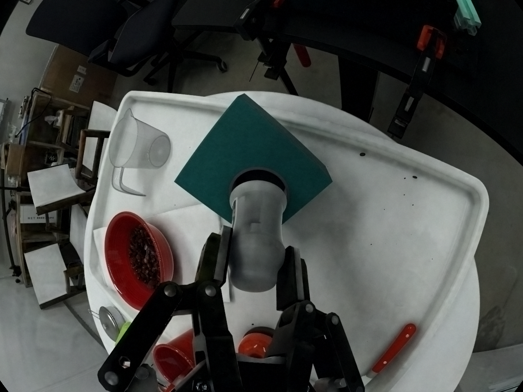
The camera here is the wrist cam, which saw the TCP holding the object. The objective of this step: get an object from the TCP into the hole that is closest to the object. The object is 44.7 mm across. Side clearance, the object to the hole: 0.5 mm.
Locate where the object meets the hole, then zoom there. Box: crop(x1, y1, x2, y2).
crop(140, 130, 360, 350)
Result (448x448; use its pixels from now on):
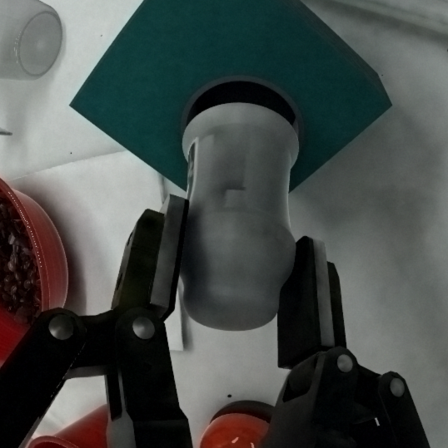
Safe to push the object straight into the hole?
No. Tilt the object's rear end 4.1° left and 13.4° toward the camera, pivoting on its leading end. Then guide it straight in.
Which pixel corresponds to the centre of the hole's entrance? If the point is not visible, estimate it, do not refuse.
[241, 132]
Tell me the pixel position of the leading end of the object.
[240, 145]
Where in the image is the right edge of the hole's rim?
[297, 141]
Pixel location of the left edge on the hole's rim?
[186, 123]
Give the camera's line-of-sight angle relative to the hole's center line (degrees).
30.5°
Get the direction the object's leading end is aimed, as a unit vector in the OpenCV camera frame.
[0.03, -0.70, 0.72]
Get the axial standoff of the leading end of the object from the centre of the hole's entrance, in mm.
10.2 mm
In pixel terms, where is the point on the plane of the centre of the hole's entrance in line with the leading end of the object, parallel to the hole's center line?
[242, 132]
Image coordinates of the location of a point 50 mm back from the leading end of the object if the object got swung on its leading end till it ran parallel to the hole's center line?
[226, 234]
